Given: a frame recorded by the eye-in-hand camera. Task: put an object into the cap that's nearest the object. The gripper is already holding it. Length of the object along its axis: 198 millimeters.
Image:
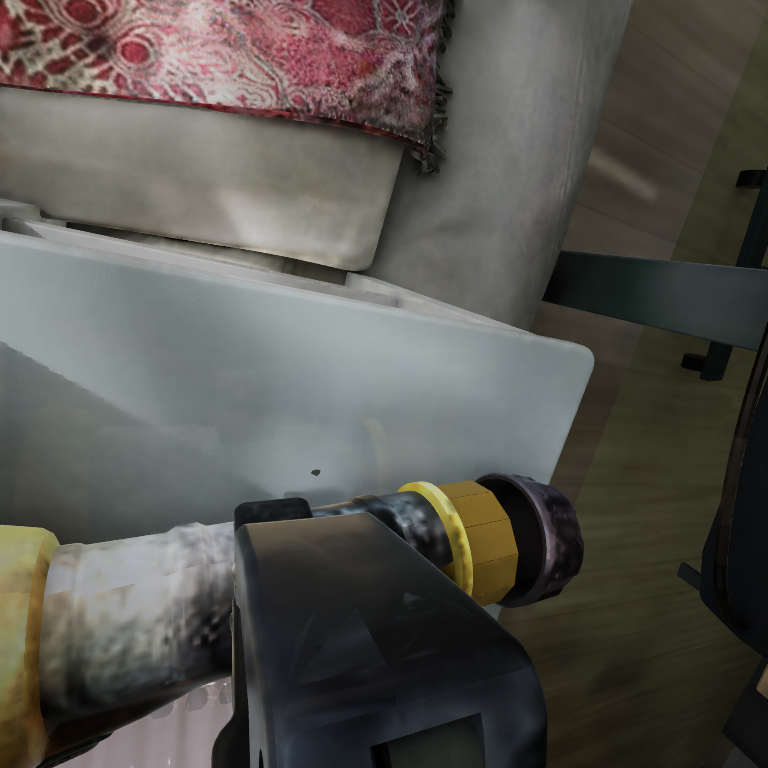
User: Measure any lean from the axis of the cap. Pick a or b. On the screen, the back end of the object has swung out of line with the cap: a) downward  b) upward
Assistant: a
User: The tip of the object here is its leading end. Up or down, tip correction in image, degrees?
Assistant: Down 7°
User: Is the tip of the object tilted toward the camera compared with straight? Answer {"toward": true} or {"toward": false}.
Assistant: {"toward": true}
